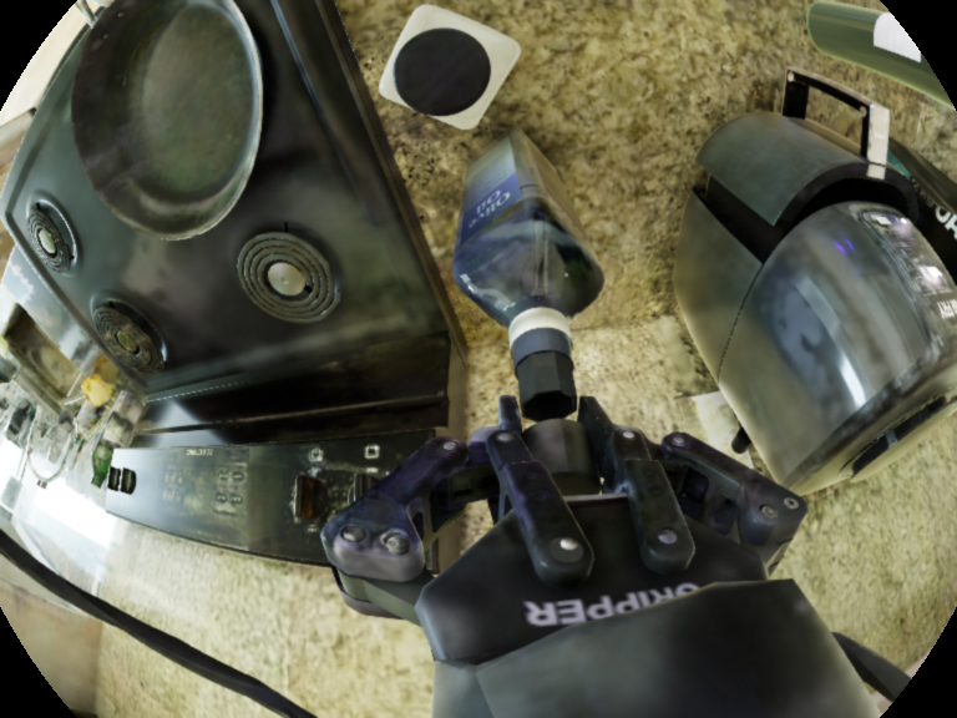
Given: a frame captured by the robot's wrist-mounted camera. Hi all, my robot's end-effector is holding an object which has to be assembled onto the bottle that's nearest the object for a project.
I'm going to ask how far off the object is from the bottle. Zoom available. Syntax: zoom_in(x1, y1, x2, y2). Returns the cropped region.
zoom_in(460, 390, 620, 550)
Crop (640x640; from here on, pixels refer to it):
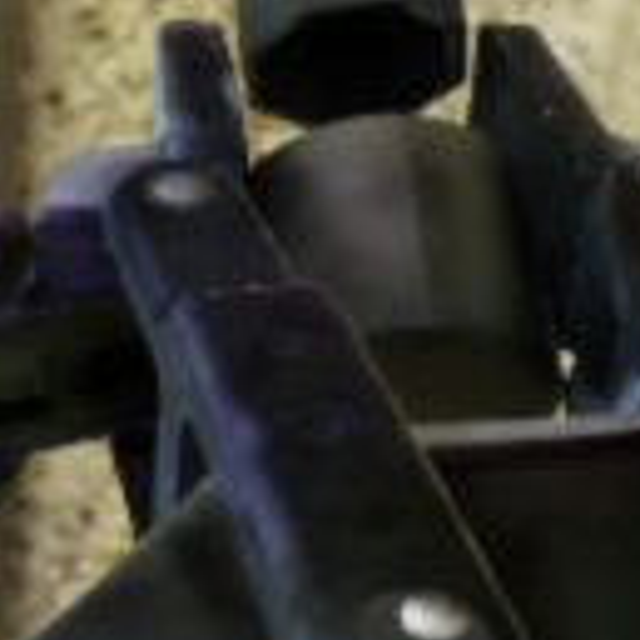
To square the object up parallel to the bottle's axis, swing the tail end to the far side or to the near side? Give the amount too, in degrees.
10.7° to the far side
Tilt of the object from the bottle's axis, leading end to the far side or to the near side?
far side
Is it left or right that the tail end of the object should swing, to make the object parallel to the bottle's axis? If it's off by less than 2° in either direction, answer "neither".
neither
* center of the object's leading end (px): (373, 216)
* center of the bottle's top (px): (355, 70)
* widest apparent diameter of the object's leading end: 304 px
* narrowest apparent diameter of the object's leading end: 191 px
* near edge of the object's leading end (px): (360, 114)
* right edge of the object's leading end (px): (523, 193)
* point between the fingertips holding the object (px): (346, 93)
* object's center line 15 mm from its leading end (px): (389, 334)
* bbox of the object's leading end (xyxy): [221, 111, 523, 306]
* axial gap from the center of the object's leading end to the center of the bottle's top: 17.0 mm
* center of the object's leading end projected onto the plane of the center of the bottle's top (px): (357, 82)
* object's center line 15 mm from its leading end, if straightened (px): (387, 347)
